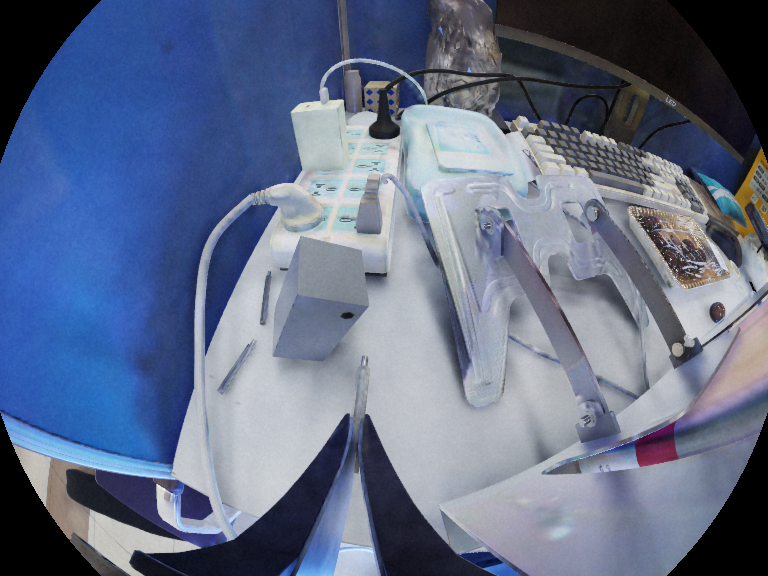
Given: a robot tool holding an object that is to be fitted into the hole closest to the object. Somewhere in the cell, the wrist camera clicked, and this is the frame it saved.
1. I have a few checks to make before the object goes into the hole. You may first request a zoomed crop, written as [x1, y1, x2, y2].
[280, 280, 450, 450]
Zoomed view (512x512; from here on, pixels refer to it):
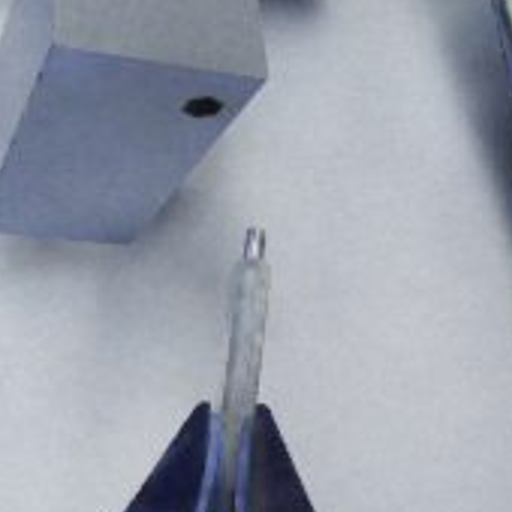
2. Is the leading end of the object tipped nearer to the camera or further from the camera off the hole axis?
Further
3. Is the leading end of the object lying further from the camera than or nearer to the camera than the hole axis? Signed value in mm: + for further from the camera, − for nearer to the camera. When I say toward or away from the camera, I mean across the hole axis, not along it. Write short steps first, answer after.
Leading end at [256, 232], hole at [203, 107]
Gap along the axis ≈ 24.2 mm
Pushed straight in, it lands at [238, 89]
Its miss has a component of 14.3 px nearer to the camera
Scale that way ≈ 3.19 px/mm
Offset = 14.3 / 3.19 = 4.5 mm
So: -4.5
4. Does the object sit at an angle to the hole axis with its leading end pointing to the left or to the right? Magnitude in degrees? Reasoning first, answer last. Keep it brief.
Leading end at [256, 232]
30 mm back along its center line: [231, 433]
If it were straight, that would be at [286, 437]
The difference has a component of 53.4 px to the left
At about 7.76 px/mm, that's 53.4 / 7.76 = 6.9 mm
Its tail end leans asin(6.9 / 30) = 13° that way, so its leading end points to the right
So: Right, 13°
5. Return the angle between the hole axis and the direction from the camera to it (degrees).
60°
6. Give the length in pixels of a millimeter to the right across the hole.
6.2
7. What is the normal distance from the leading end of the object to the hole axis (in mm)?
7.5 mm
